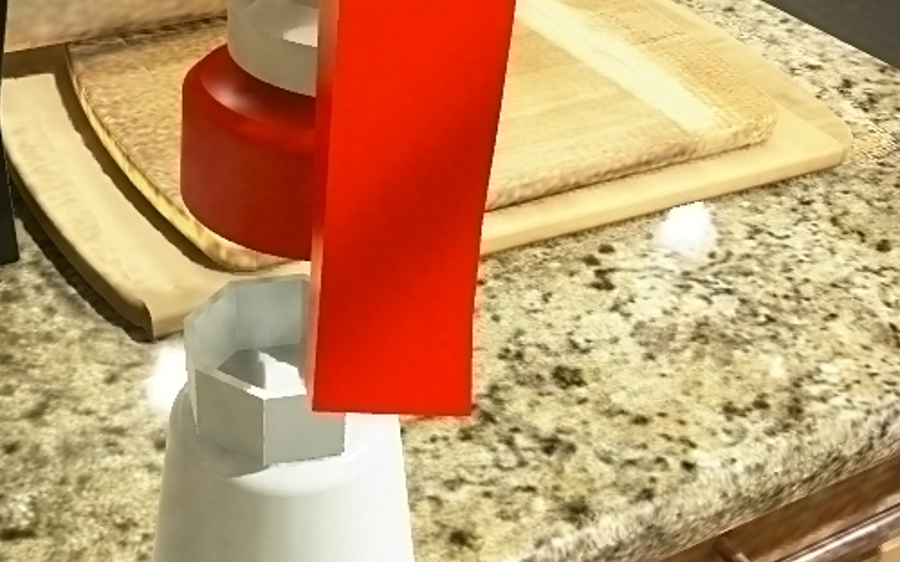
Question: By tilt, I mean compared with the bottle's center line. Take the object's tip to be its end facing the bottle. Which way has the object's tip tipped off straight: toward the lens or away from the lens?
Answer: Toward the lens, by 2°.

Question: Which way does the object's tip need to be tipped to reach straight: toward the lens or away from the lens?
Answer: Away from the lens, by 2°.

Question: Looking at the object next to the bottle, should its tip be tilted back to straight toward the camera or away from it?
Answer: Its tip should be tilted back away from the camera.

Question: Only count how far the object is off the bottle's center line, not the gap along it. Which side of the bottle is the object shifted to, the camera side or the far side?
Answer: The far side, 3.2 mm.

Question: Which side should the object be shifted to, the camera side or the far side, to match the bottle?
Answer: The camera side, 3.2 mm.

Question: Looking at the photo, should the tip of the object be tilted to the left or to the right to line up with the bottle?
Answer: To the right.

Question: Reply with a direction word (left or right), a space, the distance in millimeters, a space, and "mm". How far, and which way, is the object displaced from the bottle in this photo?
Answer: right 3.4 mm

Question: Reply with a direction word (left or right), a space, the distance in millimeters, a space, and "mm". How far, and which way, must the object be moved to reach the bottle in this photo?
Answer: left 3.4 mm

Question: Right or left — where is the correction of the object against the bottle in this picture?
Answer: Left
